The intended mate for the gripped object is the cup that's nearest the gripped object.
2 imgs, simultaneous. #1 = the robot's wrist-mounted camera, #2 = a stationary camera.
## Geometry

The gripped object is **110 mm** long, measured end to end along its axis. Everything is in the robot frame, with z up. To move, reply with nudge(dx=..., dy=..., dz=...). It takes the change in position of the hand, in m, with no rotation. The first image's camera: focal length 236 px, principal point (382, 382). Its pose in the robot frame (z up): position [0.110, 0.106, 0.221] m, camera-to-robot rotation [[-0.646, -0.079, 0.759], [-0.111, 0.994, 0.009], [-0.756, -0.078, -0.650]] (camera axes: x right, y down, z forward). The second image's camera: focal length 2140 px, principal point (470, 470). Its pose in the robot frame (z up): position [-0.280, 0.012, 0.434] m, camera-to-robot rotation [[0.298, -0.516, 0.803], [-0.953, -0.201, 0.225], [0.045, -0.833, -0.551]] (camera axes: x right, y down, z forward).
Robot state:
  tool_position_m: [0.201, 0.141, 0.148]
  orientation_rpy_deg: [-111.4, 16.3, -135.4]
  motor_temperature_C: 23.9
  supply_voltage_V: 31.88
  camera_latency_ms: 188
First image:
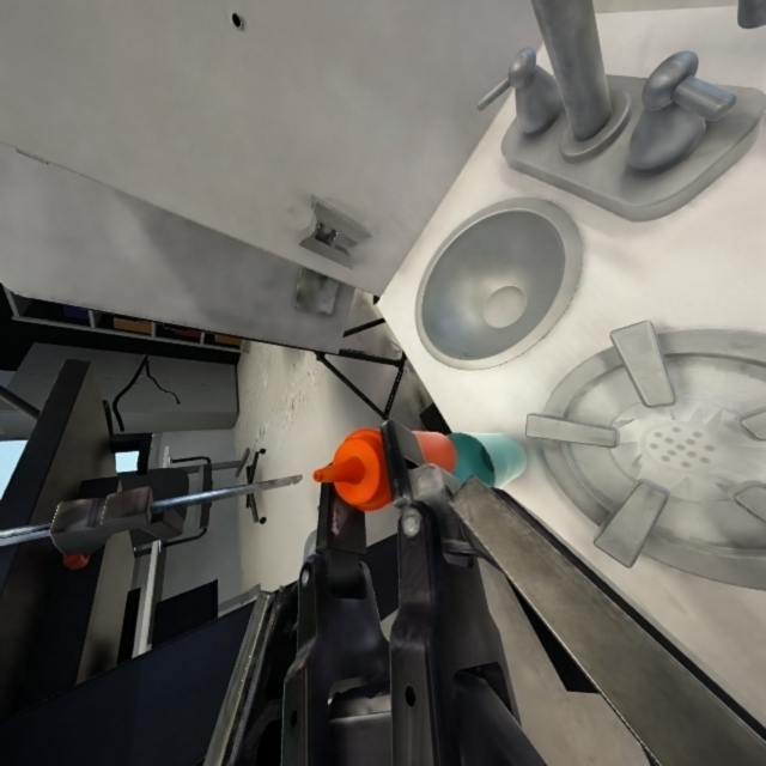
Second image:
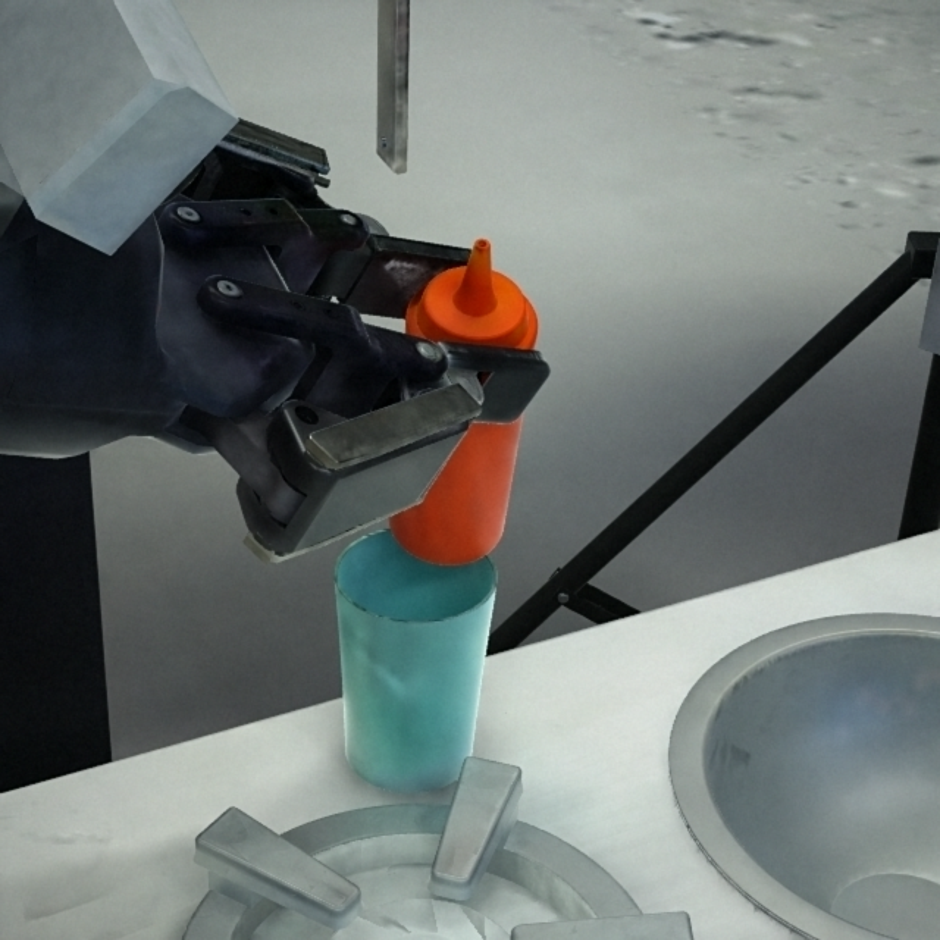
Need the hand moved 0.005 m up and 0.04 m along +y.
nudge(dx=0.000, dy=0.040, dz=0.005)
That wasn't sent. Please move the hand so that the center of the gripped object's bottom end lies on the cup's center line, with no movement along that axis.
nudge(dx=-0.018, dy=0.003, dz=0.000)
